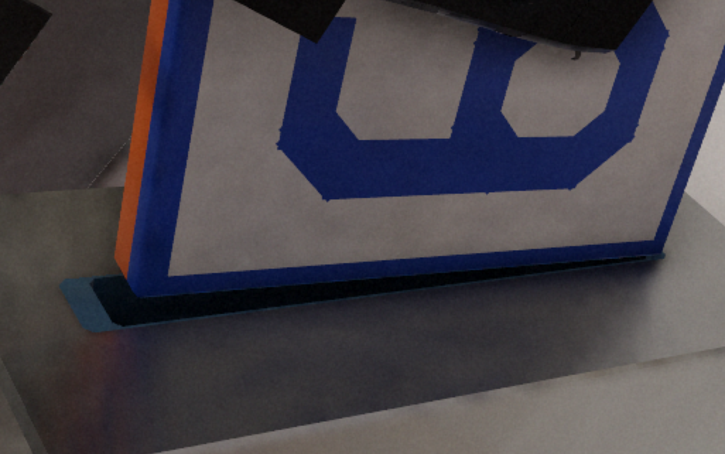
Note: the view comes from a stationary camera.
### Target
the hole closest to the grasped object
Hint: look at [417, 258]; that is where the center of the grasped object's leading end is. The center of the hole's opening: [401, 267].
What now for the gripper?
Roll the grasped object 2° counterclockwise, as seen from its back end. Shift the grasped object 1.6 mm left and 2.4 mm to the near side. Then push it straight in.
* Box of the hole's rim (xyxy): [86, 223, 650, 327]
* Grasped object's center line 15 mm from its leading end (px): [447, 148]
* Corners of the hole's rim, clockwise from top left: [86, 279], [613, 223], [650, 258], [115, 327]
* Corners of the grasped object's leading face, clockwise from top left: [110, 259], [631, 225], [664, 257], [134, 303]
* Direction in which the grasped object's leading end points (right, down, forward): [-0.28, 0.83, 0.48]
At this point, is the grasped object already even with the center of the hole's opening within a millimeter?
Yes
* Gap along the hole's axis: 0.3 mm
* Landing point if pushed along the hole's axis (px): [417, 260]
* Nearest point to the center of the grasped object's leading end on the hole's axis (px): [401, 265]
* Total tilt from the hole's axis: 1°
